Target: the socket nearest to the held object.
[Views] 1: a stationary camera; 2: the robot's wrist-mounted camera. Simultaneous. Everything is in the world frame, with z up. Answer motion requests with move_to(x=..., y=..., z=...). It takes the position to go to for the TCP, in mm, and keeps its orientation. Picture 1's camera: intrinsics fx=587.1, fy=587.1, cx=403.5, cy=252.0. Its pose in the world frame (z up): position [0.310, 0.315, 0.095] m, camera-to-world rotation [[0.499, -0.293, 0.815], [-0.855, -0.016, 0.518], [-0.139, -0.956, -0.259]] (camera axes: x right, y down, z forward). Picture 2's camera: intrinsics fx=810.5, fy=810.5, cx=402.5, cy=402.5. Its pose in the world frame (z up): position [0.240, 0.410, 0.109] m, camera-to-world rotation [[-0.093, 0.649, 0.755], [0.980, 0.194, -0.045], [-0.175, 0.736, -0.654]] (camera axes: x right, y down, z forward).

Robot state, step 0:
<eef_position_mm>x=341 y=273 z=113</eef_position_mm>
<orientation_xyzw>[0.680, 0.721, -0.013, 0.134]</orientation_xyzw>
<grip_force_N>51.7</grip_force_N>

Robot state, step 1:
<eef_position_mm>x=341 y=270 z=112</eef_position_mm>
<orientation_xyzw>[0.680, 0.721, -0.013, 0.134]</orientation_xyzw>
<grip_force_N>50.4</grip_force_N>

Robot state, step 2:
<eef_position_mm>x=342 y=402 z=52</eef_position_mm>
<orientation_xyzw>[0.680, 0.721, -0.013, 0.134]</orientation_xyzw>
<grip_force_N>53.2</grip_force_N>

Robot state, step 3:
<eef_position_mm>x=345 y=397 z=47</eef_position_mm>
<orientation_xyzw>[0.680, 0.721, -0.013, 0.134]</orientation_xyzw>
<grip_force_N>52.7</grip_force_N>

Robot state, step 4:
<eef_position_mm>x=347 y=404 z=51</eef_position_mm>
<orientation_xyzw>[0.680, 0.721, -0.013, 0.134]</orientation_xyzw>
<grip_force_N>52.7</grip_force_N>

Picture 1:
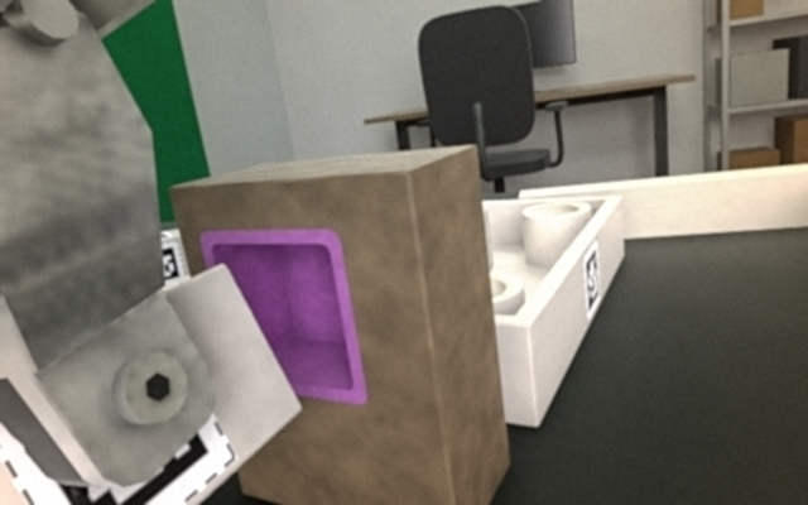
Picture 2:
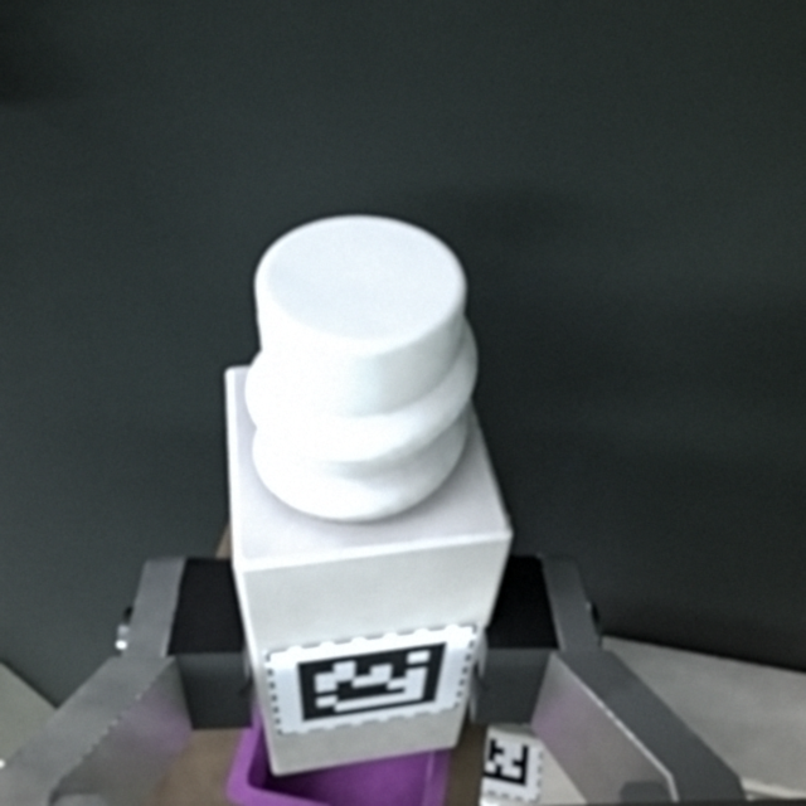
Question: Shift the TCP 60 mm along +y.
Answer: move_to(x=347, y=464, z=51)

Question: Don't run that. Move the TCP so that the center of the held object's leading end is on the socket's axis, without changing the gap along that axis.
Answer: move_to(x=347, y=404, z=51)

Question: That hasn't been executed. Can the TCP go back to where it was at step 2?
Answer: move_to(x=342, y=402, z=52)

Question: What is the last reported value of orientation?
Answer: [0.680, 0.721, -0.013, 0.134]
